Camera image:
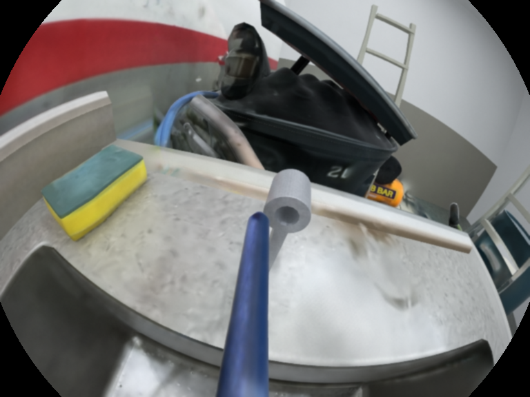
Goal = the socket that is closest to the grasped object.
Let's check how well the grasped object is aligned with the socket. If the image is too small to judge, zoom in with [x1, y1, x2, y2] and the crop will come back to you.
[210, 140, 340, 270]
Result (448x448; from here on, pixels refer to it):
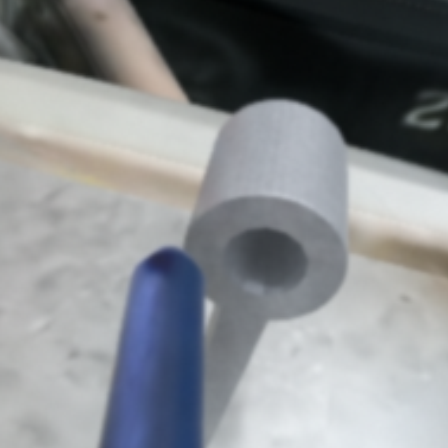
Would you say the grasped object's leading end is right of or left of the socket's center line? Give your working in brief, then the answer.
Leading end at x=170, y=260, socket at x=264, y=263
Gap along the axis ≈ 3.6 mm
Pushed straight in, it lands at x=175, y=244
Its miss has a component of 91.2 px left
Scale that way ≈ 7.11 px/mm
Offset = 91.2 / 7.11 = 12.8 mm
=> Left
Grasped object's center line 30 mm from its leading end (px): x=153, y=440
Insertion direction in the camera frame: [0.19, -0.57, 0.80]
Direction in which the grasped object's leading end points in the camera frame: [0.04, -0.56, 0.83]
